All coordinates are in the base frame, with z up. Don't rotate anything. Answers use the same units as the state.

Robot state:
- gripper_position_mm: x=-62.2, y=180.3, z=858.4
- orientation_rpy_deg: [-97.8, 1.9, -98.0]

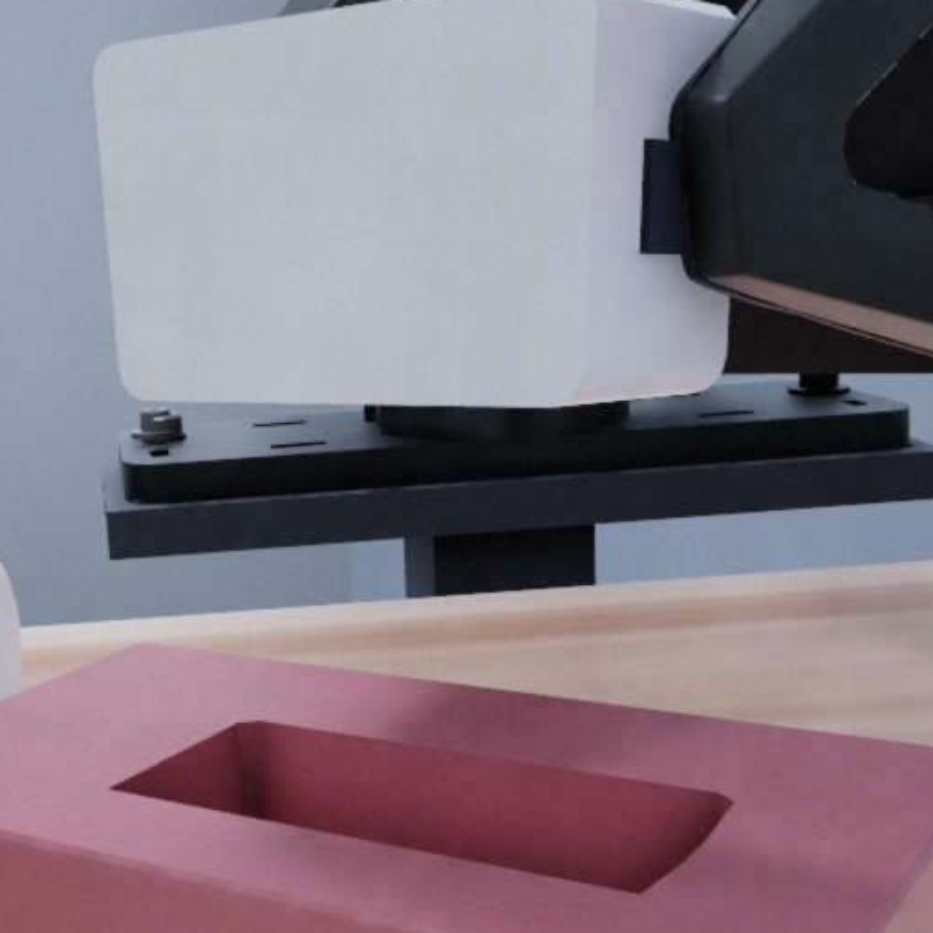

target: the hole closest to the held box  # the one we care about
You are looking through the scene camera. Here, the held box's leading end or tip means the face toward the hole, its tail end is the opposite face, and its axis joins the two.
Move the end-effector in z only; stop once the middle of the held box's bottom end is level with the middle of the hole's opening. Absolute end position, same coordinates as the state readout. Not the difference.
x=-62.2, y=180.3, z=822.8

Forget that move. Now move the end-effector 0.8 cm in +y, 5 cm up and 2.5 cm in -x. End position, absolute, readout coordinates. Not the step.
x=-87.2, y=188.3, z=908.4

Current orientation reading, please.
[-97.8, 1.9, -98.0]
